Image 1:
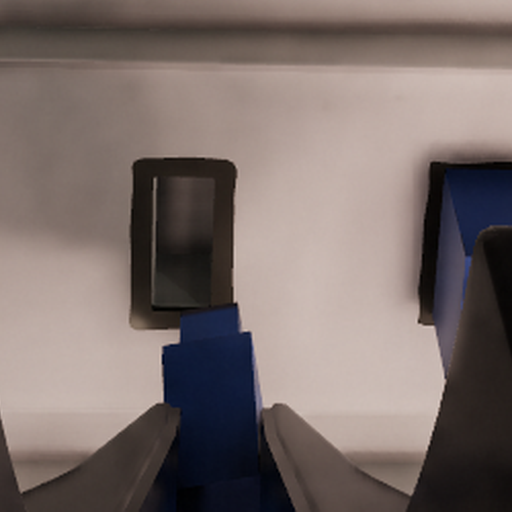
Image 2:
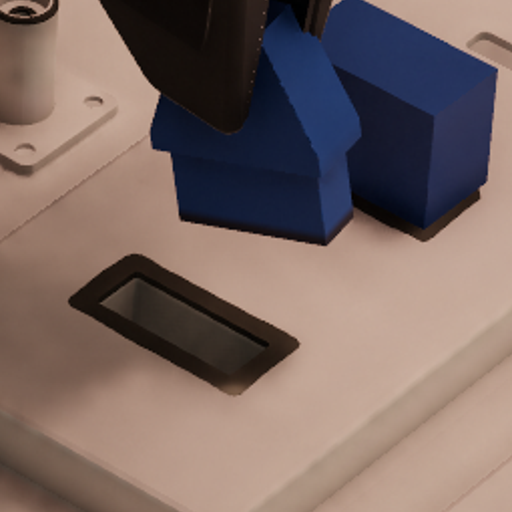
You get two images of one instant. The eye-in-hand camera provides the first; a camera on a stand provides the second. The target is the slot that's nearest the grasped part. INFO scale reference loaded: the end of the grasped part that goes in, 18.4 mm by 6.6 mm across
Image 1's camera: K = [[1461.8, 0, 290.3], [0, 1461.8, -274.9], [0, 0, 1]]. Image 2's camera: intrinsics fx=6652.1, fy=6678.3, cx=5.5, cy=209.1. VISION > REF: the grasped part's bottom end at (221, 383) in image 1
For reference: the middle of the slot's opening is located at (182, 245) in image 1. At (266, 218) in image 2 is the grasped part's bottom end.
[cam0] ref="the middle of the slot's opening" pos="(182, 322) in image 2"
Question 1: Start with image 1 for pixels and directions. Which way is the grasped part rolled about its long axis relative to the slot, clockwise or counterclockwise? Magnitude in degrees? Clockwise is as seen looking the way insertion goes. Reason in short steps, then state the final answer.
Across its leading end, its midline runs from (193, 388) to (250, 378)
Matched to the slot, that would run from (192, 383) to (250, 383)
So it's rolled about 10° counterclockwise
Answer: Counterclockwise, 10°
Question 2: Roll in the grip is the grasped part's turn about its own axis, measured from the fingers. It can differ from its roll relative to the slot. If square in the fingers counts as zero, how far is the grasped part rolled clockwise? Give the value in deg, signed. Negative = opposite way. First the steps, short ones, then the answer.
Across its leading end, its midline runs from (193, 388) to (250, 378)
Square in the fingers, that would run from (192, 383) to (250, 383)
So it's rolled about 11° counterclockwise
Answer: -11
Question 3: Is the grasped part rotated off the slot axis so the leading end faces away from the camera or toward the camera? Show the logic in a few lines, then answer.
If it were straight, the grasped part would be seen about 42° from end-on
It's seen about 29° from end-on
Its tail end leans 42 - 29 = 13° toward the camera, so its leading end points away from the camera
Answer: Away
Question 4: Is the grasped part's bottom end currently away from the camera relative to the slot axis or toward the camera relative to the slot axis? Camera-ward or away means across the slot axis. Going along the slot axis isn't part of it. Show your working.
Image 1: leading end at (221, 383), slot at (182, 245)
Image 2: leading end at (266, 218), slot at (182, 322)
Let g be the gap along the axis, d the offset away from image 1's camera, and s the offset to the right in image 1
s ≈ 5.1 mm
In image 1 it looks 14.5 mm out along the axis: 0.61 g + 0.8 d - 0.02 s = 14.5
In image 2 it looks 11.9 mm out along the axis: 0.78 g - 0.38 d + 0.5 s = 11.9
Solving: g = 15.2 mm, d = 6.6 mm
Answer: Away
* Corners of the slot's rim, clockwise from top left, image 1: (152, 176), (215, 176), (211, 312), (150, 311)
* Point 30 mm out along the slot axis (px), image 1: (172, 434)
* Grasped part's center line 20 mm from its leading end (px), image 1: (220, 491)
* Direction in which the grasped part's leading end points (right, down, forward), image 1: [-0.04, -0.09, 1.00]
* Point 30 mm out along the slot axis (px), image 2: (196, 107)
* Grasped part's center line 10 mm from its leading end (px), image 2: (255, 140)
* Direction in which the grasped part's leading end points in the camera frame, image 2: [0.14, 0.86, 0.50]
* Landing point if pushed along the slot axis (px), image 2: (258, 327)
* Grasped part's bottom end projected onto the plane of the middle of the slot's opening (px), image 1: (222, 292)
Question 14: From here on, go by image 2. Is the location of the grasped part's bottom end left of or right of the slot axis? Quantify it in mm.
Right, 8.5 mm
